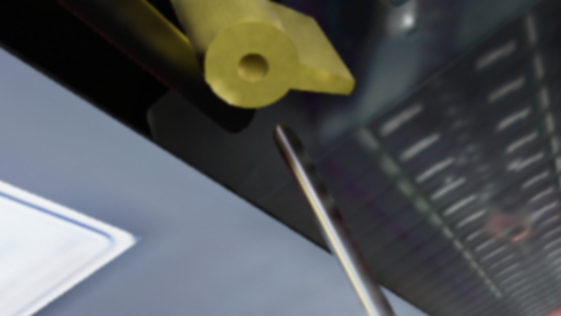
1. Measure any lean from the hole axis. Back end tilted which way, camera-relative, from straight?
Away from the camera.
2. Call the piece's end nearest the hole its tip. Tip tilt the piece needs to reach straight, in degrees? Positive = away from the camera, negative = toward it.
+8°
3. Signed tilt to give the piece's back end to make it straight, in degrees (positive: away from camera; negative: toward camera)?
-8°
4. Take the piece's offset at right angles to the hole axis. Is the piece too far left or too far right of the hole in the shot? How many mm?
Left, 2 mm
